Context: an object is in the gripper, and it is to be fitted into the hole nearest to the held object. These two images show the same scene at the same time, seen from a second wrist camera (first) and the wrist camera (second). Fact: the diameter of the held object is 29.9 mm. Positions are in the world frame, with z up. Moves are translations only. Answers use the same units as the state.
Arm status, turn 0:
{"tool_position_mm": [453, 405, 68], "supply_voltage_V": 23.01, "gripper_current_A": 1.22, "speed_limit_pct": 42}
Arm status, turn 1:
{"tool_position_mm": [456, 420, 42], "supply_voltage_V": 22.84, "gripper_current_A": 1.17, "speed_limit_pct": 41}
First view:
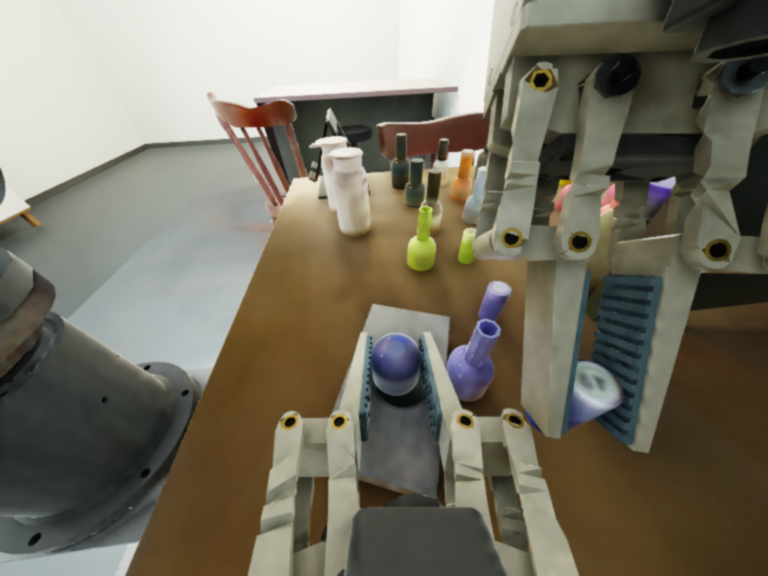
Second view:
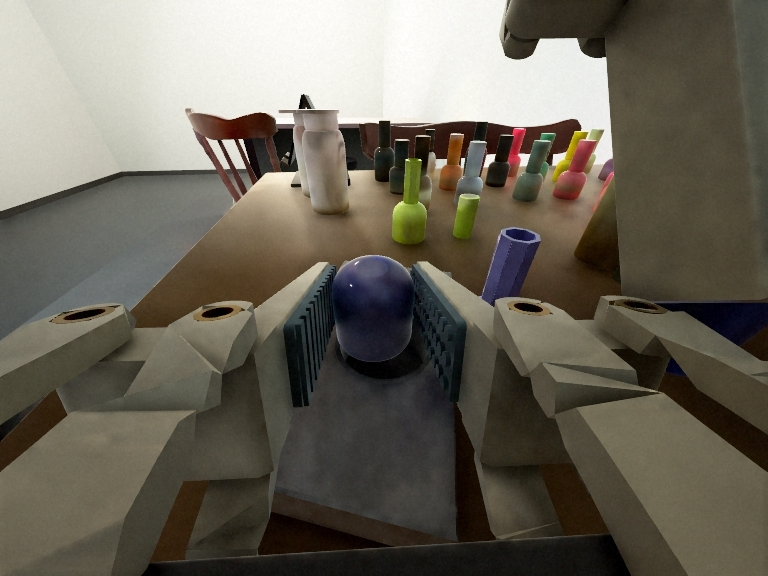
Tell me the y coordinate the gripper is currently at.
420 mm

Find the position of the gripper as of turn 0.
[453, 405, 68]

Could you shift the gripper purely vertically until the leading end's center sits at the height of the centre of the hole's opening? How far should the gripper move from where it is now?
[0, 0, -1]

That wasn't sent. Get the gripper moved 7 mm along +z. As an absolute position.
[456, 420, 49]
